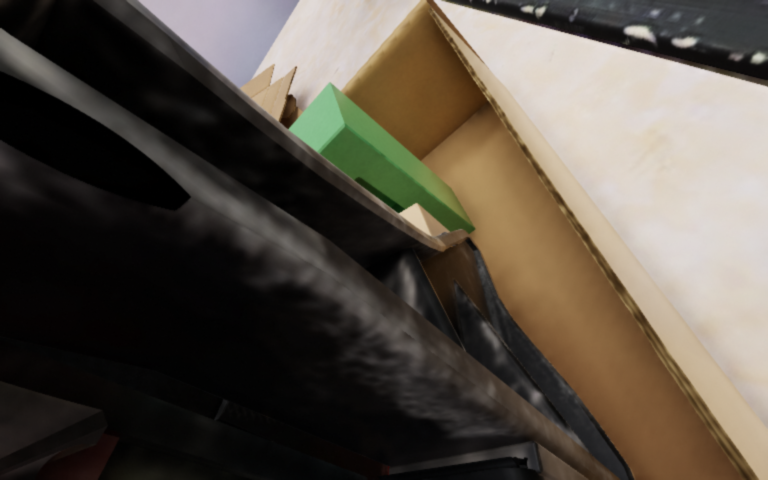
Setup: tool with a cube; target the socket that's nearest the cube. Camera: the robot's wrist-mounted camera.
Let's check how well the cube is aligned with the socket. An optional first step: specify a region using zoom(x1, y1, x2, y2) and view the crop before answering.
zoom(160, 40, 520, 400)
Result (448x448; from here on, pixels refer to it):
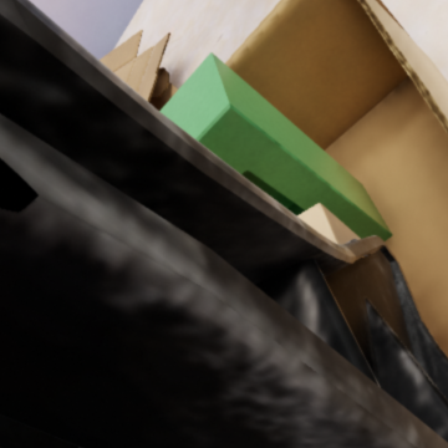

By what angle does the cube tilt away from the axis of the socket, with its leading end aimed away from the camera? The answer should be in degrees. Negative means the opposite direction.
-13

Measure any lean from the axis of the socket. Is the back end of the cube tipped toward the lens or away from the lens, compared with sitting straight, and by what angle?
Away from the lens, 13°

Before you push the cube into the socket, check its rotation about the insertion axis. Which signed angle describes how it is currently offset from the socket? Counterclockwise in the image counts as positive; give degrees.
-7°

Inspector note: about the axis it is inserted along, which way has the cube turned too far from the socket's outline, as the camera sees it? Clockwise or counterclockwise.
clockwise

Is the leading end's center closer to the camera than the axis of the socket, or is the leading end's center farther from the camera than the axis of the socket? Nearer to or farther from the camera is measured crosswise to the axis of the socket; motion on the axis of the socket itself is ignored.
closer

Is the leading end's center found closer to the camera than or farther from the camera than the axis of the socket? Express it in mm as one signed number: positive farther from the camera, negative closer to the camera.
-4.4

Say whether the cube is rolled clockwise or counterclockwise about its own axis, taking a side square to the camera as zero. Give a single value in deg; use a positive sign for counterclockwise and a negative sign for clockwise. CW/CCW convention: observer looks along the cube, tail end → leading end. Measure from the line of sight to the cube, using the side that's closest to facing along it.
20
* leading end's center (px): (298, 247)
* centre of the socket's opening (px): (248, 234)
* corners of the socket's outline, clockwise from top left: (167, 246), (246, 169), (324, 223), (249, 285)
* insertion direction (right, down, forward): [-0.25, -0.71, 0.66]
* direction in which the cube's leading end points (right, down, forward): [-0.28, -0.83, 0.49]
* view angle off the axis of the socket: 46°
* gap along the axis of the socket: 16.0 mm
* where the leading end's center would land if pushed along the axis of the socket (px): (284, 211)
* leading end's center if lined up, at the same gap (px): (259, 271)
